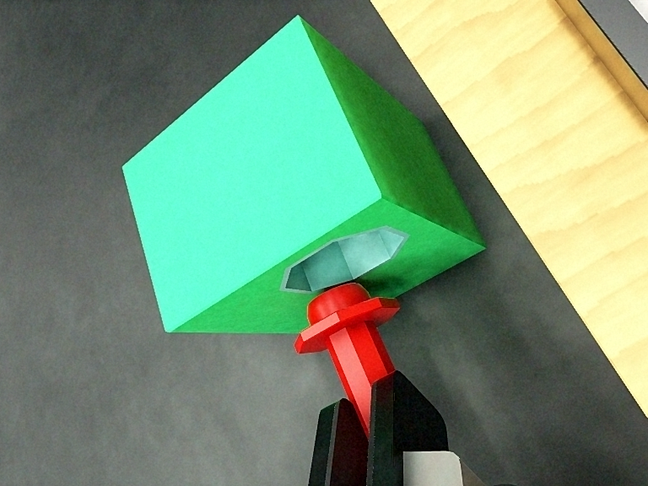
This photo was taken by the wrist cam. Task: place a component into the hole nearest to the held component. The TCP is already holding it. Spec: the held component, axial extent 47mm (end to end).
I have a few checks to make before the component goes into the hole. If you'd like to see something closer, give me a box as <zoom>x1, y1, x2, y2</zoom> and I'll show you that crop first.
<zoom>240, 190, 510, 460</zoom>
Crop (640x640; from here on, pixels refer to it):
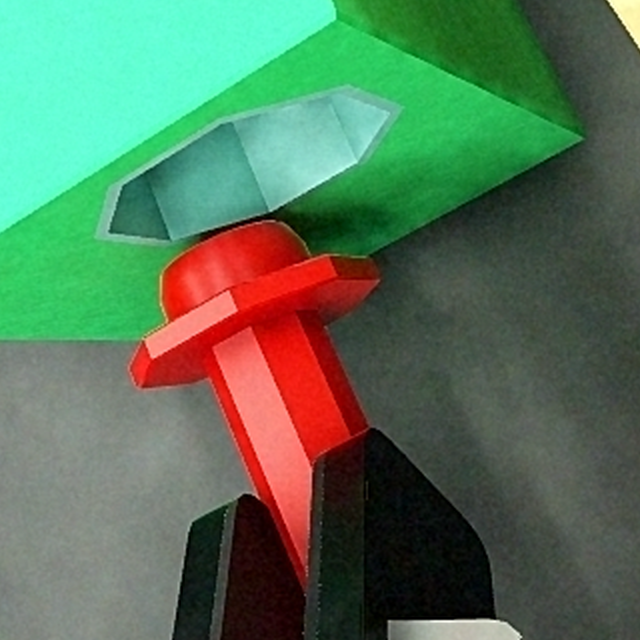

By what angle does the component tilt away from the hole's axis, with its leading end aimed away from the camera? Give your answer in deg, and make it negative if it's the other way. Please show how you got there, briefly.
If it were straight, the component would be seen about 74° from end-on
It's seen about 75° from end-on
Its tail end leans 75 - 74 = 1° away from the camera, so its leading end points towards the camera
Final answer: -1

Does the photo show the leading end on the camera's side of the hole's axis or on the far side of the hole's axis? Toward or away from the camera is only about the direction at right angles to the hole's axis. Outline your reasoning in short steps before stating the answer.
Leading end at (223,251), hole at (248,173)
Gap along the axis ≈ 2.3 mm
Pushed straight in, it lands at (216,233)
Its miss has a component of 43.7 px away from the camera
Scale that way ≈ 2.78 px/mm
Offset = 43.7 / 2.78 = 15.7 mm
Final answer: far side

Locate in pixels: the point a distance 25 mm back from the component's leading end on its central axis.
(311,456)

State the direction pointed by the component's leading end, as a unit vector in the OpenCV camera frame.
[-0.38, -0.86, 0.34]

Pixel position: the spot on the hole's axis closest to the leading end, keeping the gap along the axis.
(256,192)

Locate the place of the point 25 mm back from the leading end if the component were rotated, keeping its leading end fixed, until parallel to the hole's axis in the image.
(305,458)
